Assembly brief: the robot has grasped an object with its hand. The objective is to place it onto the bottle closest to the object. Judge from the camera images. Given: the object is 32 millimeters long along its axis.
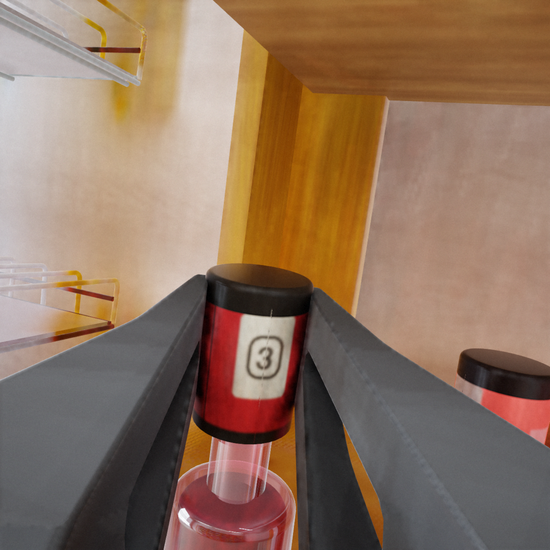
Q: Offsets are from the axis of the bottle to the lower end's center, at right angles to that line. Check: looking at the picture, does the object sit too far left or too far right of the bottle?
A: Too far left
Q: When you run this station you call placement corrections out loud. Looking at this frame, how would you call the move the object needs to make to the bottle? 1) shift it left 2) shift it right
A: 2
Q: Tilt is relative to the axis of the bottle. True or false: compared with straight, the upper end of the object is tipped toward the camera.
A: True
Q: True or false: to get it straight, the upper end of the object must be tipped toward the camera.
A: False
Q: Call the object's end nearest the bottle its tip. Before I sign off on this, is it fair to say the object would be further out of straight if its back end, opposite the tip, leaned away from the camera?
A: No
